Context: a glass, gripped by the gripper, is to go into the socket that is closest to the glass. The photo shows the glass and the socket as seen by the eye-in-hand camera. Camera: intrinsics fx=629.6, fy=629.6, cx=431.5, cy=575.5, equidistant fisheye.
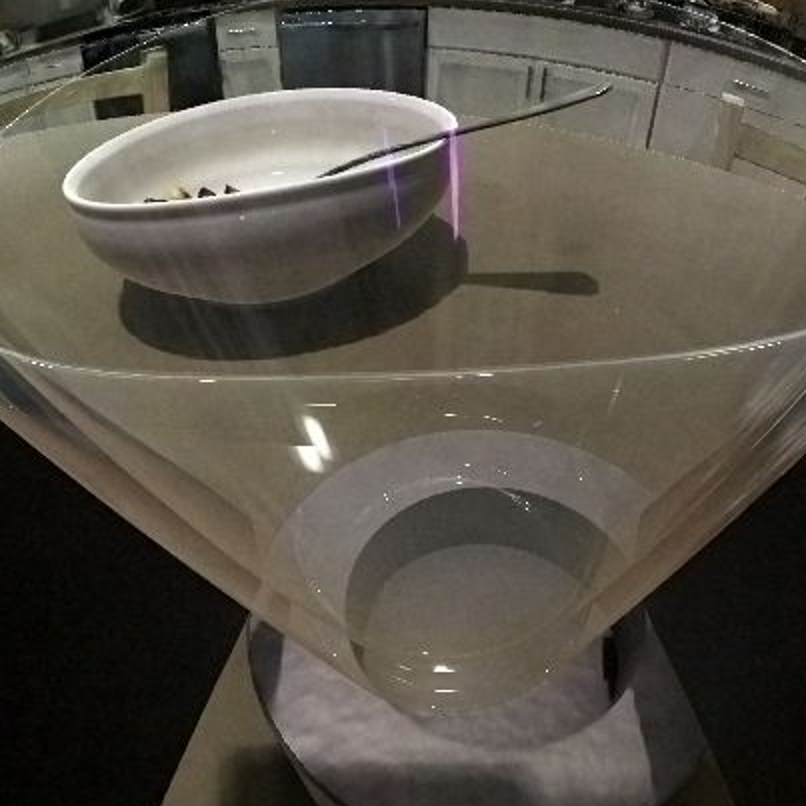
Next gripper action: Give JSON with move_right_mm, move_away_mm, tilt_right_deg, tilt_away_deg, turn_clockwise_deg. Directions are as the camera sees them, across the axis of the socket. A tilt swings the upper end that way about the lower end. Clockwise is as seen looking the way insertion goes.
{"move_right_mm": 9.6, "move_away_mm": 1.6, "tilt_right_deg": 3, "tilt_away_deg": 8, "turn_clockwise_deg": 0}
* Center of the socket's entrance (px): (499, 601)
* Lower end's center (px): (448, 573)
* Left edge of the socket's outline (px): (348, 579)
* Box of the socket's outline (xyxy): [344, 487, 646, 747]
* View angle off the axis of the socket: 33°
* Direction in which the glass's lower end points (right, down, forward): [0.04, 0.45, 0.89]
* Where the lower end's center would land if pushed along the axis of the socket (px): (446, 601)
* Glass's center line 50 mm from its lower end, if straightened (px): (467, 322)
